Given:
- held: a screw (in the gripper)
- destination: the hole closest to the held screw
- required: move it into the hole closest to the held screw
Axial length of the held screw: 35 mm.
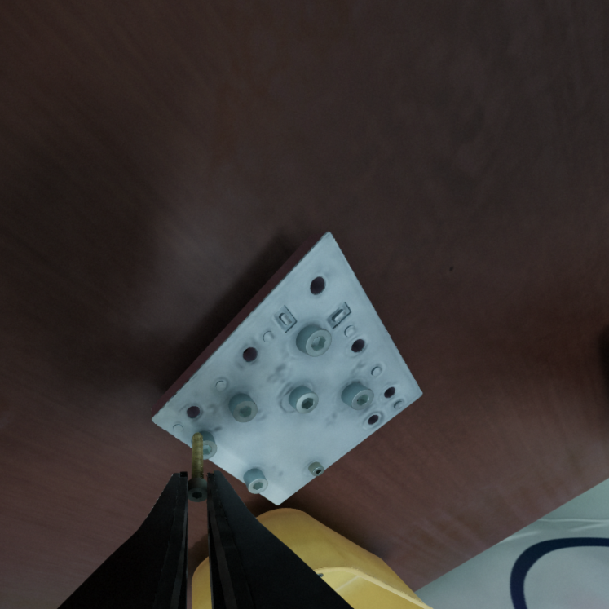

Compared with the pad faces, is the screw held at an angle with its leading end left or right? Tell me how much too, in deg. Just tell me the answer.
Right, 1°

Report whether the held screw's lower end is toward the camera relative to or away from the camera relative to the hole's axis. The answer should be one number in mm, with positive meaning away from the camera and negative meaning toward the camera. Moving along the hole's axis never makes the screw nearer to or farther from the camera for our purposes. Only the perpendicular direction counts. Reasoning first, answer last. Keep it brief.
Leading end at (197, 435), hole at (193, 412)
Gap along the axis ≈ 10.4 mm
Pushed straight in, it lands at (194, 423)
Its miss has a component of 11.4 px away from the camera
Scale that way ≈ 1.65 px/mm
Offset = 11.4 / 1.65 = 6.9 mm
=> 6.9

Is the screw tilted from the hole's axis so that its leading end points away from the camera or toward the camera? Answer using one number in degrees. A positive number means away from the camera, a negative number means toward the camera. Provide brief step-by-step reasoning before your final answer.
Leading end at (197, 435)
30 mm back along its center line: (197, 484)
If it were straight, that would be at (211, 479)
The difference has a component of 1.2 px away from the camera
At about 1.87 px/mm, that's 1.2 / 1.87 = 0.6 mm
Its tail end leans asin(0.6 / 30) = 1° that way, so its leading end points toward the camera
=> -1

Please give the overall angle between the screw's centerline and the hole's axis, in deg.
11°
